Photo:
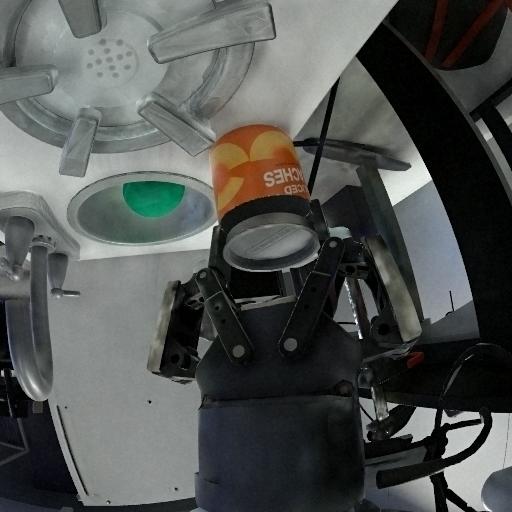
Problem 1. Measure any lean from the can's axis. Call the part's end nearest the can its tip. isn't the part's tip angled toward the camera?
no
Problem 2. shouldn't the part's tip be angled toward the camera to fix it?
yes
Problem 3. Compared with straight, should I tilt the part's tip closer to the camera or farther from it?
Closer to the camera.
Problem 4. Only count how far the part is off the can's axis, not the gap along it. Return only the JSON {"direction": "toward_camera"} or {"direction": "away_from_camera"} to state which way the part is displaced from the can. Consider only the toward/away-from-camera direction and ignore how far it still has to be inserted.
{"direction": "away_from_camera"}
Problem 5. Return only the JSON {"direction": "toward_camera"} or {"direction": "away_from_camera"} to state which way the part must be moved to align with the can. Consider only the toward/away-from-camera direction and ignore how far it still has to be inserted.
{"direction": "toward_camera"}
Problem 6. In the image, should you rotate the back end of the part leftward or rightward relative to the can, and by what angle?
Rightward, 3°
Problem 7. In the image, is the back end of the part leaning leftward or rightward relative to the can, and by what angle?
Leftward, 3°
